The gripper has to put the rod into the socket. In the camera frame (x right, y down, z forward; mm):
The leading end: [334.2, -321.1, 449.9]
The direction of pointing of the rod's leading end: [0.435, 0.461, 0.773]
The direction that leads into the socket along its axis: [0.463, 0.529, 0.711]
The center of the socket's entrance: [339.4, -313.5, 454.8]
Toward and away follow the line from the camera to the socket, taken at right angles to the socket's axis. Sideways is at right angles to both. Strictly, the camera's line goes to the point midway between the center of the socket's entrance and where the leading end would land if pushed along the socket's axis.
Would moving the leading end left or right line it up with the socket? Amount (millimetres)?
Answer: 2 mm right
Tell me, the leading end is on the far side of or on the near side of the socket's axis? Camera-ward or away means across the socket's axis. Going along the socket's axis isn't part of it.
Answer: Far side
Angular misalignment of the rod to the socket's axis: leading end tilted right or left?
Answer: Left
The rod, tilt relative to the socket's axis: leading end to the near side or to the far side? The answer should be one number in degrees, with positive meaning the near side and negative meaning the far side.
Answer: -4
